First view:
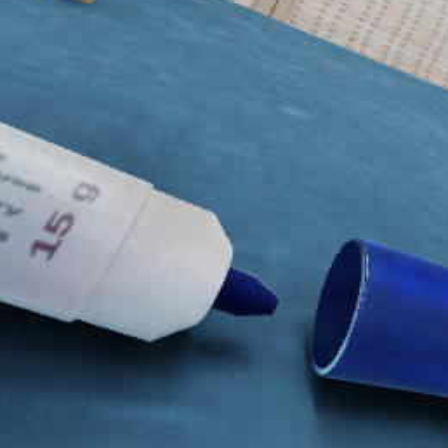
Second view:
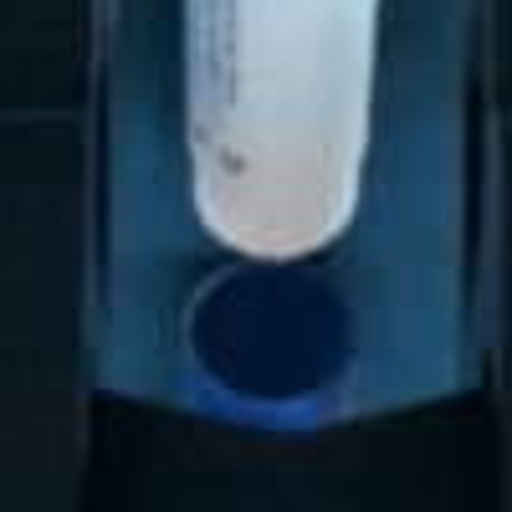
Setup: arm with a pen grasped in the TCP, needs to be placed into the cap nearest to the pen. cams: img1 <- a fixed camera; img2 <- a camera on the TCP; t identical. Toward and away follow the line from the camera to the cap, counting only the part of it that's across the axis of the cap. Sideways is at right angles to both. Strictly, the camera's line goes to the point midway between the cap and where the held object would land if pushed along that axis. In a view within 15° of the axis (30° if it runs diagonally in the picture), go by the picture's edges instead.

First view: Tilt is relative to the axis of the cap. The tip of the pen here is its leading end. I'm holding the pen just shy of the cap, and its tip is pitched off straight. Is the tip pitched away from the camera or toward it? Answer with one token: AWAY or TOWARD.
AWAY

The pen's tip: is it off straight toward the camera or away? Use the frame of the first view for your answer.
Away, by 3°.

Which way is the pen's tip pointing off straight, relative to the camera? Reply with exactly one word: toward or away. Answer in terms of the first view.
away

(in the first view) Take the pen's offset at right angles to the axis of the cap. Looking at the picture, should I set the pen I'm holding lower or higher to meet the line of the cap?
higher

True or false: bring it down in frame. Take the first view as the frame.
False

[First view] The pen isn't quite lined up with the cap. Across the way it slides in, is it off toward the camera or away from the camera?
away

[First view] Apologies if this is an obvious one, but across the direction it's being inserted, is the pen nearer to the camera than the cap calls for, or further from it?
further

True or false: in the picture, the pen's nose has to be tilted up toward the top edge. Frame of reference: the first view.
True
